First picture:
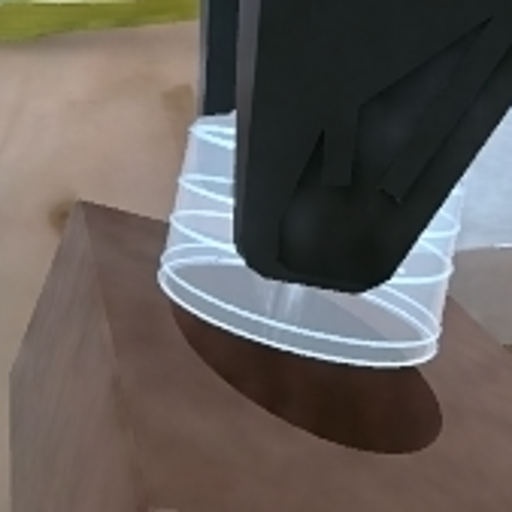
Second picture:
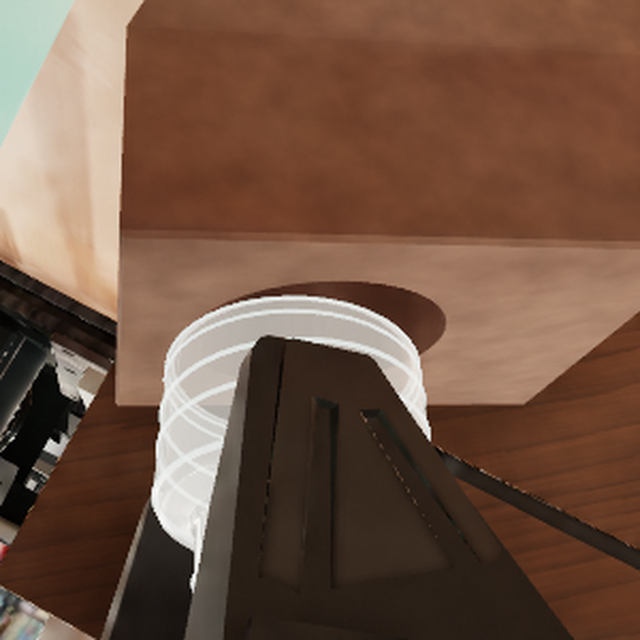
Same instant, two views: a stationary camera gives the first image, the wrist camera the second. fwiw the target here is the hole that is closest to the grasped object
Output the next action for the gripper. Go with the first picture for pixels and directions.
Swing the grasped object's back end 12° right and 7° towards the camera, pivoting on its leading end. Shift the grasped object 2.3 mm right and 1.8 mm away from the camera. Then guide it straight in.
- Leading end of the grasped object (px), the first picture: (293, 306)
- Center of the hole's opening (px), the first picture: (303, 345)
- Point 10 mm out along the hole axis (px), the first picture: (340, 256)
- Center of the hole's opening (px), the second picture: (315, 338)
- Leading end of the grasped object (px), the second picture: (292, 372)
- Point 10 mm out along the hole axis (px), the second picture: (324, 426)
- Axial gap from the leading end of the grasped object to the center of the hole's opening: 3.9 mm
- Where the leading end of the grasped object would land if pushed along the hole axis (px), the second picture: (289, 338)
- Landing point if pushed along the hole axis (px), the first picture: (278, 341)
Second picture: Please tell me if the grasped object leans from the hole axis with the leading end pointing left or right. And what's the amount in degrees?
Right, 3°
